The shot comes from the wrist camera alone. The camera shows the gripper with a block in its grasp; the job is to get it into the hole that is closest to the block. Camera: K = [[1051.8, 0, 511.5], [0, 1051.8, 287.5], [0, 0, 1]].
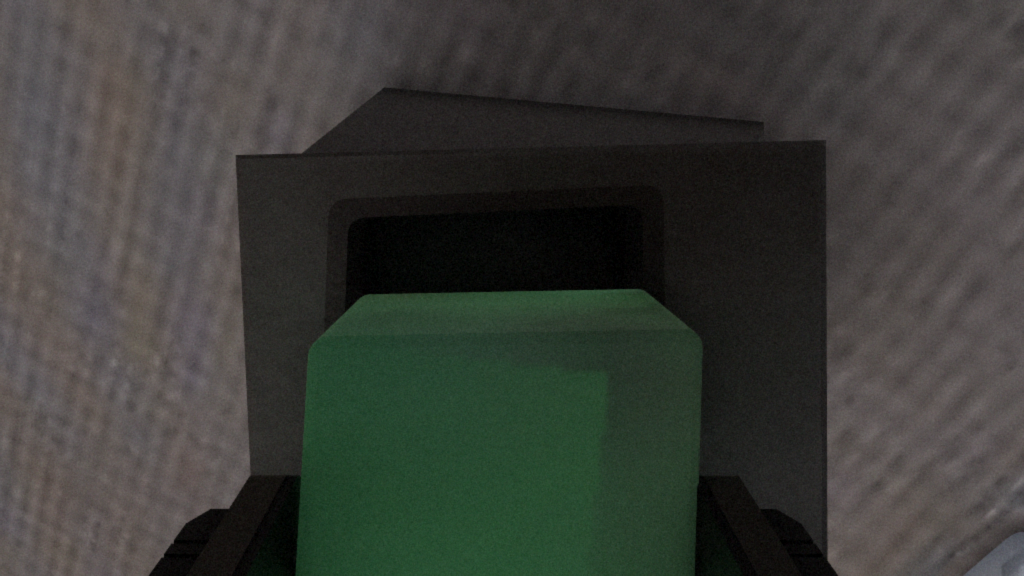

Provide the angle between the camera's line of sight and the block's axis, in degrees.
14.7°
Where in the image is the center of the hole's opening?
(489, 353)
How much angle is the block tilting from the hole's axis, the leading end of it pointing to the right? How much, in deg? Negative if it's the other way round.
0.5
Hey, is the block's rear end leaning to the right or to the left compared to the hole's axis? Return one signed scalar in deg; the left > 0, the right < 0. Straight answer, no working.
0.5
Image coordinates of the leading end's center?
(493, 430)
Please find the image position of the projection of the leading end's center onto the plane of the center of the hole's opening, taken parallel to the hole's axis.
(493, 426)
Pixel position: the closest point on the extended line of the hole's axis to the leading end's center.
(489, 356)
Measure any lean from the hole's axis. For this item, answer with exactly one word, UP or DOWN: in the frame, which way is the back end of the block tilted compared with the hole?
DOWN
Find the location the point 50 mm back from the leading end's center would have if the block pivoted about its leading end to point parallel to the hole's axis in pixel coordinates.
(498, 507)
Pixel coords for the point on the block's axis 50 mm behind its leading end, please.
(495, 523)
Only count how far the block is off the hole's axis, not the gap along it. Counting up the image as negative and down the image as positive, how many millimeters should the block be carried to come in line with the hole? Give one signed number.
-13.7 mm
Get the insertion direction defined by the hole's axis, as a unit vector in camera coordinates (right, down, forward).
[-0.03, -0.08, 1.00]
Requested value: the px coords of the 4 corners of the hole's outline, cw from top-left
(330, 214), (642, 205), (647, 489), (341, 500)
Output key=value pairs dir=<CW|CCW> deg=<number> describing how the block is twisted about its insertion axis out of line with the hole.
dir=CW deg=1.6
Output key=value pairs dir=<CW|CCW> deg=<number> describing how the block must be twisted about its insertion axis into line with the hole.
dir=CCW deg=1.6
